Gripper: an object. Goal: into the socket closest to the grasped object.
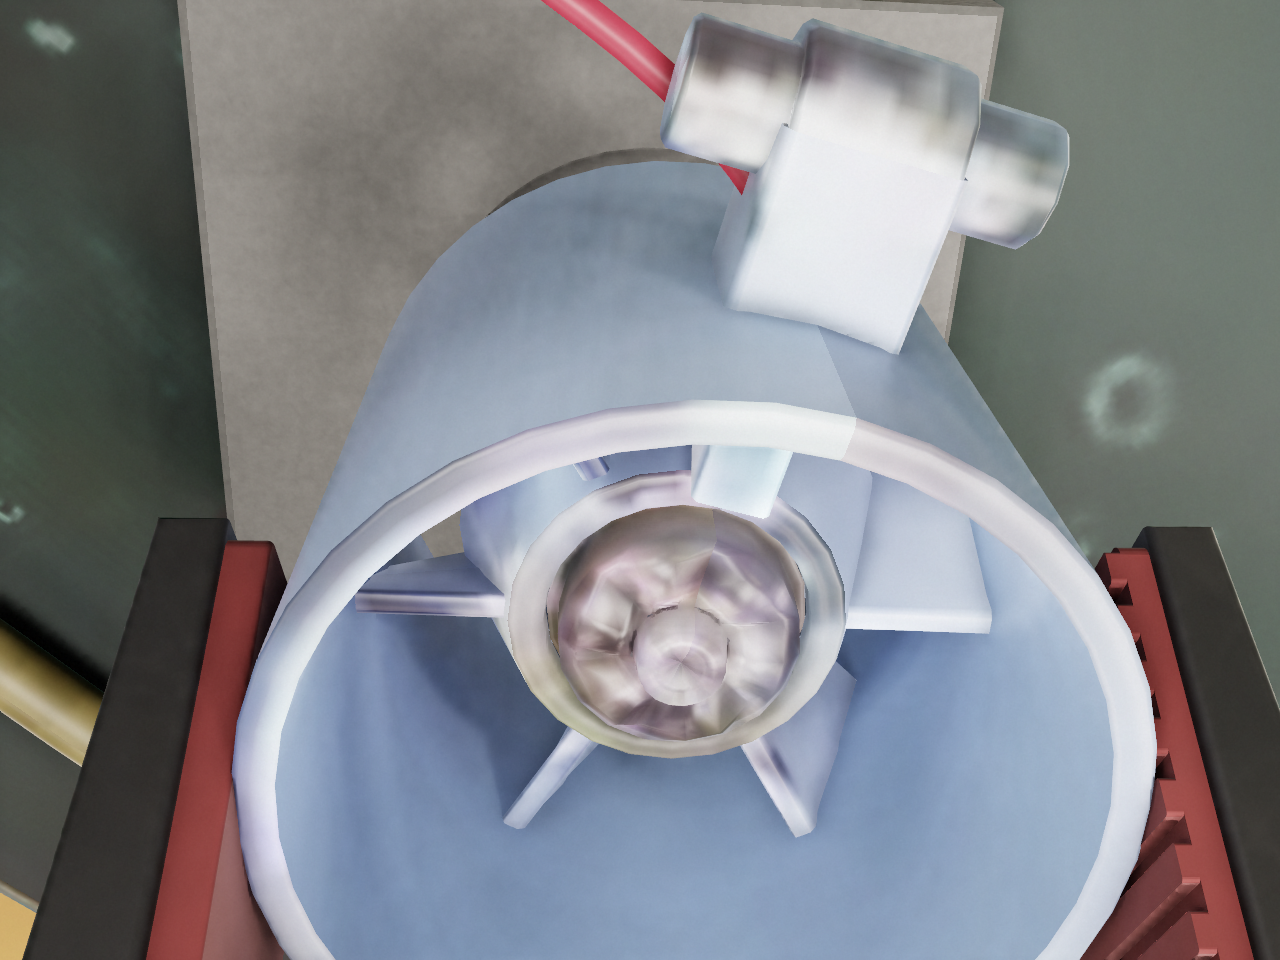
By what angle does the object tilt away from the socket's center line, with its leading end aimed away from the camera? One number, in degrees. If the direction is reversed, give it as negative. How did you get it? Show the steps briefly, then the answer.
If it were straight, the object would be seen about 27° from end-on
It's seen about 25° from end-on
Its rear end leans 27 - 25 = 2° nearer to the camera, so its leading end points further from the camera
So: 2

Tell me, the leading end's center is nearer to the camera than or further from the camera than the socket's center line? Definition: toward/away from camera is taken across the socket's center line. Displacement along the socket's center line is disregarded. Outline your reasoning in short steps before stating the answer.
Leading end at (660, 446), socket at (648, 364)
Gap along the axis ≈ 57.6 mm
Pushed straight in, it lands at (643, 255)
Its miss has a component of 109.4 px nearer to the camera
Scale that way ≈ 6.92 px/mm
Offset = 109.4 / 6.92 = 15.8 mm
So: Nearer
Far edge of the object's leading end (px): (681, 684)
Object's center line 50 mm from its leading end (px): (691, 773)
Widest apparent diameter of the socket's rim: 436 px
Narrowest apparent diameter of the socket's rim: 401 px
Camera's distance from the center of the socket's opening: 19.5 cm
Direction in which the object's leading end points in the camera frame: [-0.03, -0.45, 0.89]
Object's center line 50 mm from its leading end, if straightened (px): (691, 787)
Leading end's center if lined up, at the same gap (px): (666, 585)
